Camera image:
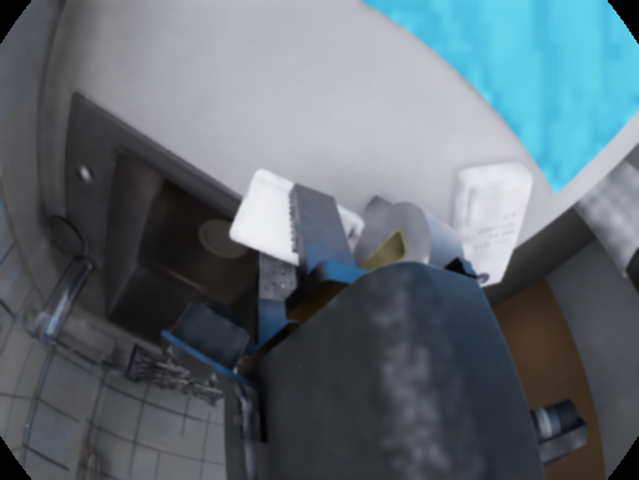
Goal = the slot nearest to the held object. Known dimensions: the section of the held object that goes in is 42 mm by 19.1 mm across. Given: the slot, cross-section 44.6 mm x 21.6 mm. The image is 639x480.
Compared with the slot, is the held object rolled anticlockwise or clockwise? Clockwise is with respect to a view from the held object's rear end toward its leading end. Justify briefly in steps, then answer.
Across its leading end, its midline runs from [332, 273] to [362, 219]
Matched to the slot, that would run from [330, 264] to [365, 227]
So it's rolled about 26° anticlockwise
So: Anticlockwise
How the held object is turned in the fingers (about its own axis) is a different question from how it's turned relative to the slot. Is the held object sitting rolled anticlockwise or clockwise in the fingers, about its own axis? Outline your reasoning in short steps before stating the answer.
Across its leading end, its midline runs from [332, 273] to [362, 219]
Square in the fingers, that would run from [330, 264] to [365, 227]
So it's rolled about 25° anticlockwise
So: Anticlockwise
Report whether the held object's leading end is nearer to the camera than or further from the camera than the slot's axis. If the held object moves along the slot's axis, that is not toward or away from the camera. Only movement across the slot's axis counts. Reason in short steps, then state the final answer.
Leading end at [347, 247], slot at [380, 261]
Gap along the axis ≈ 25.7 mm
Pushed straight in, it lands at [379, 260]
Its miss has a component of 1.9 px further from the camera
Scale that way ≈ 0.81 px/mm
Offset = 1.9 / 0.81 = 2.3 mm
So: Further
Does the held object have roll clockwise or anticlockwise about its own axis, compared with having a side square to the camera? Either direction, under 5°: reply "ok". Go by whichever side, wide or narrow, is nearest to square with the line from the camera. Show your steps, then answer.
Across its leading end, its midline runs from [332, 273] to [362, 219]
Square to the camera, that would run from [334, 276] to [359, 218]
So it's rolled about 15° clockwise
So: Clockwise
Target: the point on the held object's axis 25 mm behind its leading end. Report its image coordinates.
[311, 231]
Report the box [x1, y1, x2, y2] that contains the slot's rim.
[360, 229, 406, 291]
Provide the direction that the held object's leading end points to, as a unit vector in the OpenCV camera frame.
[0.87, 0.38, 0.32]
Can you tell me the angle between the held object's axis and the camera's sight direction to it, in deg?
65
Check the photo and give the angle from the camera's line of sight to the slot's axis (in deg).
57
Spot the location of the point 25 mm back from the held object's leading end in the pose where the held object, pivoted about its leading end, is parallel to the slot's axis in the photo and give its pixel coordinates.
[311, 232]
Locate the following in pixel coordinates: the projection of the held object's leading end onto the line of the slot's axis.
[348, 248]
